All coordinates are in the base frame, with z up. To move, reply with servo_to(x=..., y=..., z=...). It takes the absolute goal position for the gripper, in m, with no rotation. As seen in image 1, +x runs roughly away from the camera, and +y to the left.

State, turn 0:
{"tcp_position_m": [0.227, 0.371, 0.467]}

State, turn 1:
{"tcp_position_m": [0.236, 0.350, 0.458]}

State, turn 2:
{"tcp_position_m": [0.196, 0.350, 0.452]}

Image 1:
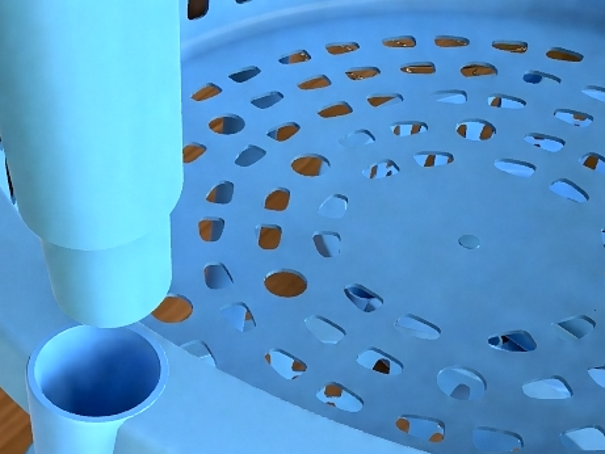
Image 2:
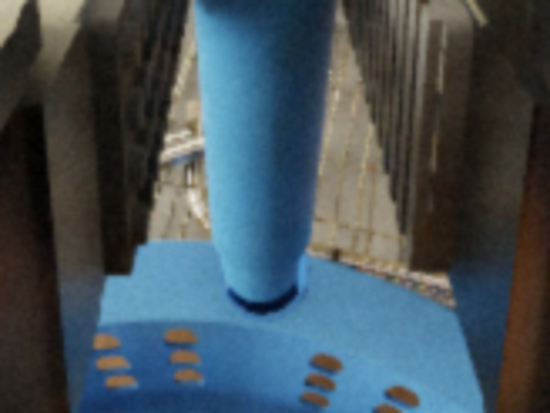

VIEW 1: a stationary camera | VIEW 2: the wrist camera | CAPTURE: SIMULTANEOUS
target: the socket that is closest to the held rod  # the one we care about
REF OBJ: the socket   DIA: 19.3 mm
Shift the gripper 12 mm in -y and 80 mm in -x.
servo_to(x=0.116, y=0.338, z=0.452)

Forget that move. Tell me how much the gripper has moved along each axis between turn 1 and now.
[-0.040, 0.000, -0.006]

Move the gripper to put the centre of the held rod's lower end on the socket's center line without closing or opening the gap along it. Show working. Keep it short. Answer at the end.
Now at [0.196, 0.350, 0.452]
Move by [-0.002, 0.002, 0.000]
x: 0.196 - 0.002 = 0.194
y: 0.350 + 0.002 = 0.352
z: 0.452 + 0.000 = 0.452
Answer: servo_to(x=0.194, y=0.352, z=0.452)
